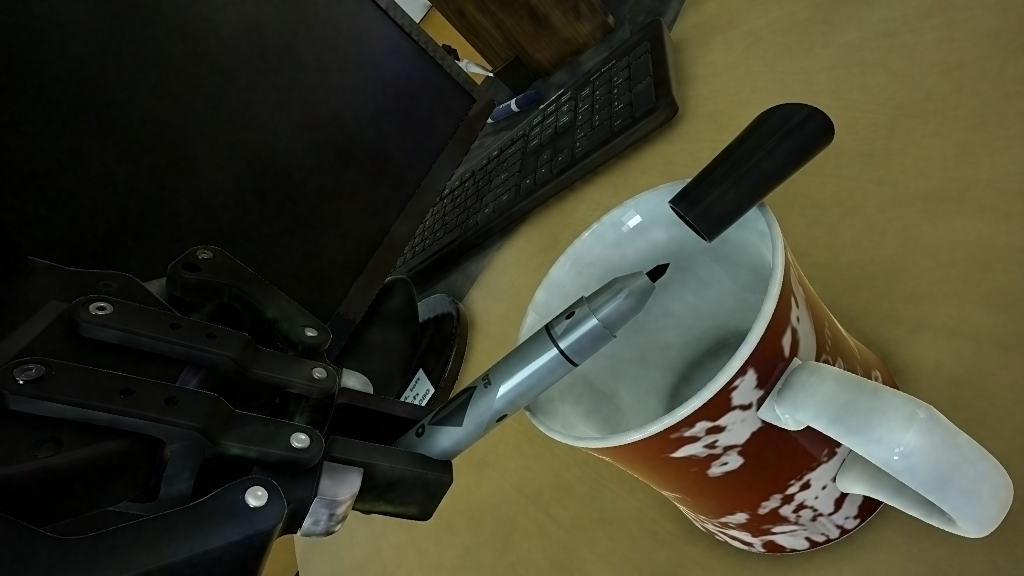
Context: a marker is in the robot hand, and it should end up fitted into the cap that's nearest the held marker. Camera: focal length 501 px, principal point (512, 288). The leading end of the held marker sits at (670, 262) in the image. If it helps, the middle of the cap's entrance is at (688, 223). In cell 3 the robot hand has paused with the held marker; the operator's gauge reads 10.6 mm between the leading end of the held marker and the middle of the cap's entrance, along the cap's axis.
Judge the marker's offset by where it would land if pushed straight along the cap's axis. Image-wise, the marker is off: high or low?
Low

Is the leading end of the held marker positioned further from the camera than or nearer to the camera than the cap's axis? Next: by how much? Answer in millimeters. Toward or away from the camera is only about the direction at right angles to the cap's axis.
Unclear from this view: somewhere between 12.0 mm nearer and 2.0 mm further. A closer look or another angle would help.

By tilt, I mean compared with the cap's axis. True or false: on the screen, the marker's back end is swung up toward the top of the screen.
True

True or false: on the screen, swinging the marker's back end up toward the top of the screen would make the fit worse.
True

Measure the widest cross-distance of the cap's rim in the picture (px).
52

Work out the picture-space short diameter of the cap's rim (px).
4

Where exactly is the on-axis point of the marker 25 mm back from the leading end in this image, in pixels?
(596, 318)

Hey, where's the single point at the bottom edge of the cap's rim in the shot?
(707, 241)

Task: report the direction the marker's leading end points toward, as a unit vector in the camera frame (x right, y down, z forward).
[0.75, -0.62, -0.23]

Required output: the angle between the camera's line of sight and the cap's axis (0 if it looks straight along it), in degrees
85.4

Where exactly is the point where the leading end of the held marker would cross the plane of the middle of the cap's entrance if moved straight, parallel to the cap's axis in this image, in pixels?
(701, 234)
